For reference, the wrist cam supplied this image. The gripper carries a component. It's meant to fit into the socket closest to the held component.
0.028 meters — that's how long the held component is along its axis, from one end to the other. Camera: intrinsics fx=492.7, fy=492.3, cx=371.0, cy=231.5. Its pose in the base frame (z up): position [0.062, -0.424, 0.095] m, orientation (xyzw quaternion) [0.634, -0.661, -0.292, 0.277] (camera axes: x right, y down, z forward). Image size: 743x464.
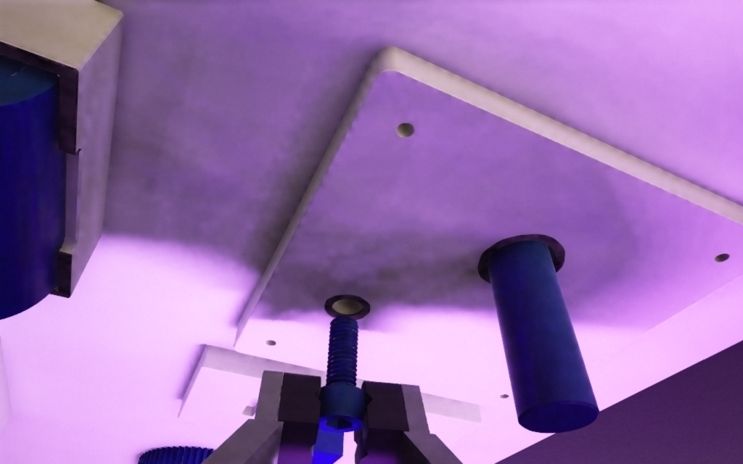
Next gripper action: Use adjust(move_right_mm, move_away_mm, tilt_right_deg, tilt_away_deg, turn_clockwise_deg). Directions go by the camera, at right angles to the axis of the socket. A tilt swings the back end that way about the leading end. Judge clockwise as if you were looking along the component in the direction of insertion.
adjust(0.6, -1.5, 0, -2, 0)

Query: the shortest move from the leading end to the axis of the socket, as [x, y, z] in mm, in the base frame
[1.5, -0.8, 0.0]

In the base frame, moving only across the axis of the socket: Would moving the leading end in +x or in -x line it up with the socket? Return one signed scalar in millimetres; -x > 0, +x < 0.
-1.5

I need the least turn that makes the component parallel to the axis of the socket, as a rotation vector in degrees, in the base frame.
[1, 2, 0]
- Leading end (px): (344, 323)
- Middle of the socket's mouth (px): (347, 307)
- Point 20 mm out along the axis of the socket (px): (344, 373)
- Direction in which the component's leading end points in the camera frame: [0.01, -0.76, 0.65]

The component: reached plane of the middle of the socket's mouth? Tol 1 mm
No
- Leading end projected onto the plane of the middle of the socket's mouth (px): (345, 310)
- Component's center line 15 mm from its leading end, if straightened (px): (342, 373)
